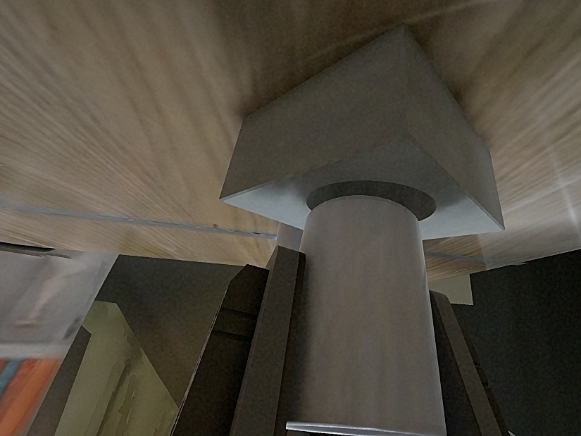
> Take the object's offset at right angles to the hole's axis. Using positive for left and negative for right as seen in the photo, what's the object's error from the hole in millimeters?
+2 mm
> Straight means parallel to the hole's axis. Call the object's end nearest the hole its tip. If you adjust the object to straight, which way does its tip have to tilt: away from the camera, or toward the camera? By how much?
Toward the camera, 16 degrees
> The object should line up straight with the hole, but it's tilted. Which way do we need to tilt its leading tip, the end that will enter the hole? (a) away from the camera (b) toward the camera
b
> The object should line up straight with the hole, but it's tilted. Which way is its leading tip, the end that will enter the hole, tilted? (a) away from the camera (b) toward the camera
a
